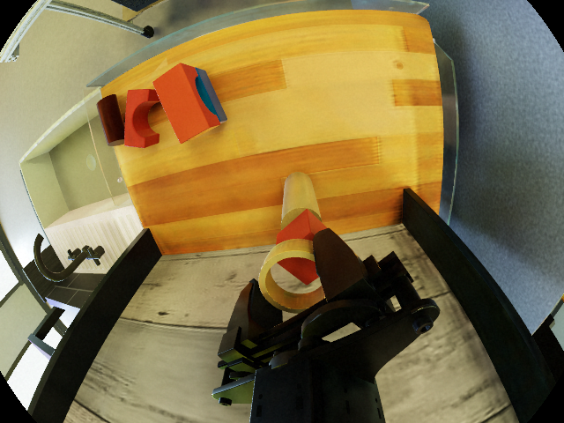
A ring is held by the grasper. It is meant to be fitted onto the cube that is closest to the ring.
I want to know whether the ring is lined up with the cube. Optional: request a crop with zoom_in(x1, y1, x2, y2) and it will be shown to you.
zoom_in(200, 190, 350, 340)
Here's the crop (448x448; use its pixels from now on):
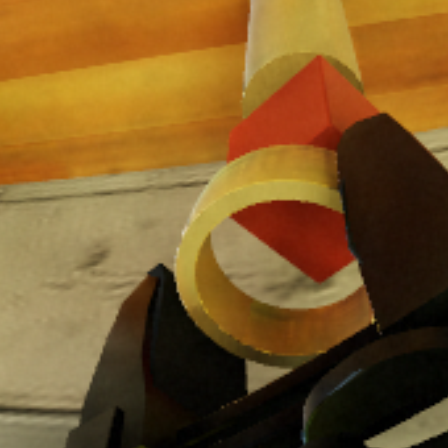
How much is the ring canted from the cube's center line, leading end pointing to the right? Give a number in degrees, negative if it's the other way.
4.7
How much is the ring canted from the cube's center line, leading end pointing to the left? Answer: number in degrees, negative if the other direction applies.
-4.7
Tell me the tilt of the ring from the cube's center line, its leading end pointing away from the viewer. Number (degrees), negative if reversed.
9.9
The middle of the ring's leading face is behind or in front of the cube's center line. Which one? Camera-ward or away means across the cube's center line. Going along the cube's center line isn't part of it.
Behind
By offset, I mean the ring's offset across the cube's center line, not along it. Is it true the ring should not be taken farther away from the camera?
Yes
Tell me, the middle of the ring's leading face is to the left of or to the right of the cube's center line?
Left
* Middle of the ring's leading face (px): (295, 240)
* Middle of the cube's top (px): (325, 212)
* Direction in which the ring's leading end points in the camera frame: [0.14, -0.28, 0.95]
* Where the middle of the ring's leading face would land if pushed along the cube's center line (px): (295, 221)
